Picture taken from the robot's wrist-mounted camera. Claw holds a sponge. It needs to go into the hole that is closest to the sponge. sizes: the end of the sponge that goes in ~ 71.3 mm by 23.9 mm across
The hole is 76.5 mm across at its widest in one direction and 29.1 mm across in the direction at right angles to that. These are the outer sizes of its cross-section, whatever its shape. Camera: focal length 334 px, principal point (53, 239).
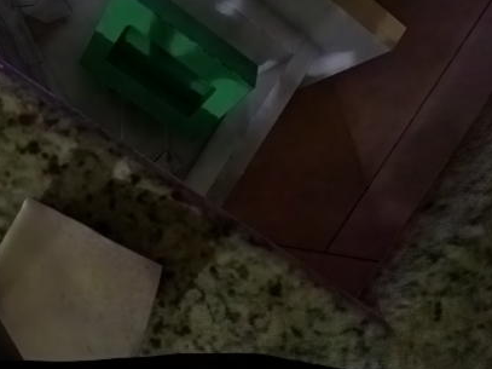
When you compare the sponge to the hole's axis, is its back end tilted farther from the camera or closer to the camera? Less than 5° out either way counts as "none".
none
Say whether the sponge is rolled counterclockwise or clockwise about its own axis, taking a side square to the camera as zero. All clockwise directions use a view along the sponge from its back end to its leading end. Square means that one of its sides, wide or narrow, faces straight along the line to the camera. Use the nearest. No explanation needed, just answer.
clockwise
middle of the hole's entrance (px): (160, 73)
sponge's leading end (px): (88, 240)
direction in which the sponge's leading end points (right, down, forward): [0.38, -0.76, 0.53]
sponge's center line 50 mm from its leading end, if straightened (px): (47, 335)
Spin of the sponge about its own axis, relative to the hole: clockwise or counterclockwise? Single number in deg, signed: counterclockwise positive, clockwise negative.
+8
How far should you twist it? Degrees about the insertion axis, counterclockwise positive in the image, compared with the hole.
-8
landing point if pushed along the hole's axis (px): (158, 79)
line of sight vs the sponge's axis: 56°
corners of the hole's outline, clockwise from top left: (127, 21), (218, 88), (188, 118), (105, 59)
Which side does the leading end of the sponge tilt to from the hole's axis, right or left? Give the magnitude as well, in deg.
left, 1°
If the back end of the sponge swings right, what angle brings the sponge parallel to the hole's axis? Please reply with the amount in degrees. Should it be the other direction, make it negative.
-1
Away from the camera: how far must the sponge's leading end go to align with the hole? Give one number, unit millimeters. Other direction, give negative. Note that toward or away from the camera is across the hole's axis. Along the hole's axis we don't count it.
-4.1
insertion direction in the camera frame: [0.39, -0.77, 0.51]
